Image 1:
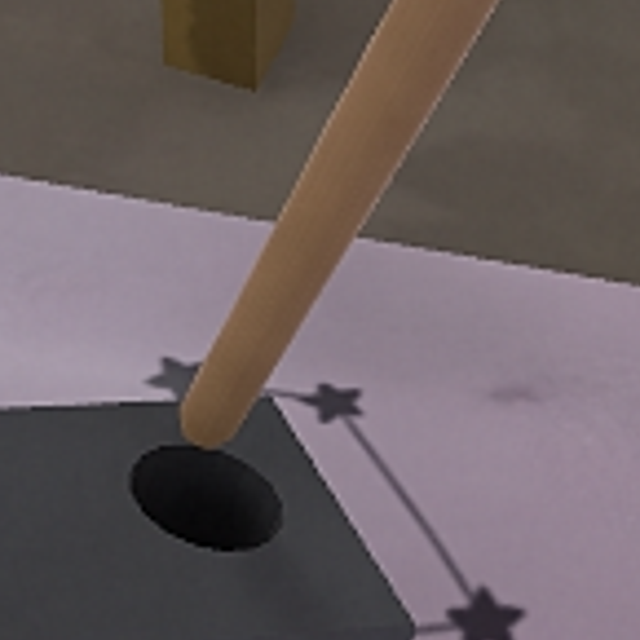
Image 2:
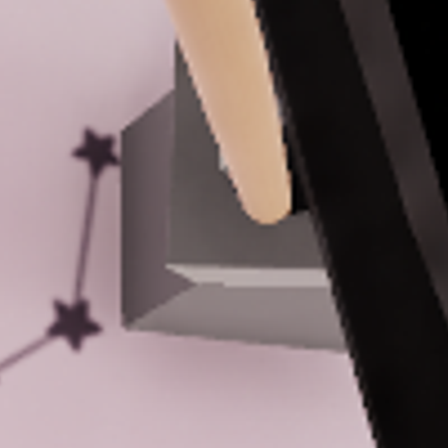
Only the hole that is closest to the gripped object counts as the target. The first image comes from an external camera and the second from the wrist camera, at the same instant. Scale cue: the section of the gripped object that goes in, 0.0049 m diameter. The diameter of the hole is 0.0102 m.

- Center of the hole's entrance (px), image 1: (206, 496)
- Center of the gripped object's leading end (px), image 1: (201, 432)
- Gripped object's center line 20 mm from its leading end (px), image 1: (320, 221)
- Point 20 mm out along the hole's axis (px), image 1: (297, 250)
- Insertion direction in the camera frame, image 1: [-0.24, 0.78, 0.58]
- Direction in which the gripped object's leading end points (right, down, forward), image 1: [-0.32, 0.66, 0.68]
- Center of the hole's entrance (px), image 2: (282, 156)
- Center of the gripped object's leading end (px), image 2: (268, 203)
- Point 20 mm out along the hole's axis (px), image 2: (272, 136)
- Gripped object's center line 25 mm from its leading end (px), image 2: (246, 129)
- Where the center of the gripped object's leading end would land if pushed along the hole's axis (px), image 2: (269, 205)
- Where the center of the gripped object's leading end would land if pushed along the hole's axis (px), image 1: (193, 452)
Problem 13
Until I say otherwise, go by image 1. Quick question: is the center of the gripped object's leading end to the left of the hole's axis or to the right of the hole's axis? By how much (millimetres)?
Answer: Left, 1.8 mm
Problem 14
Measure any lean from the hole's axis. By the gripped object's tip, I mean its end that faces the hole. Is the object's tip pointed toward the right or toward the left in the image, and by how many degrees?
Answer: Toward the left, 7°
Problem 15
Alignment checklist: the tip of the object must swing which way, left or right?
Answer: right
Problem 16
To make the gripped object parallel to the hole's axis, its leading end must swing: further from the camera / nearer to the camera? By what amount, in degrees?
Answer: Nearer, 7°
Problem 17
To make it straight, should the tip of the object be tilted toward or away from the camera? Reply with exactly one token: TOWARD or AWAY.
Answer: TOWARD
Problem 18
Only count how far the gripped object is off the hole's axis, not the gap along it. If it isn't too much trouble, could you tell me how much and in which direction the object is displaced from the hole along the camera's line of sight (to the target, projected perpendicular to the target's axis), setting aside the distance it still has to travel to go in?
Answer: 4.0 mm away from the camera
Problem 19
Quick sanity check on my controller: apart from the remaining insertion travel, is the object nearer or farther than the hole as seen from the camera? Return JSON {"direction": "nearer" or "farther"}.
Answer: {"direction": "farther"}
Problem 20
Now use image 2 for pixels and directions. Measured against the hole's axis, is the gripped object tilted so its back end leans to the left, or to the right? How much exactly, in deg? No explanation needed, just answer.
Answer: Left, 1°
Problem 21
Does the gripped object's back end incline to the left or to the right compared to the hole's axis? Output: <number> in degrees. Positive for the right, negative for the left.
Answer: -1
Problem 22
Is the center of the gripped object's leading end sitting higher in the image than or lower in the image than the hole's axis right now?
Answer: Lower
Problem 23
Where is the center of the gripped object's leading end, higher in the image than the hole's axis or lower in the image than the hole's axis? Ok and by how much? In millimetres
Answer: Lower, 4.2 mm
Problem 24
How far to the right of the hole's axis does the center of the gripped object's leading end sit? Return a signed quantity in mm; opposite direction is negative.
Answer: -1.1
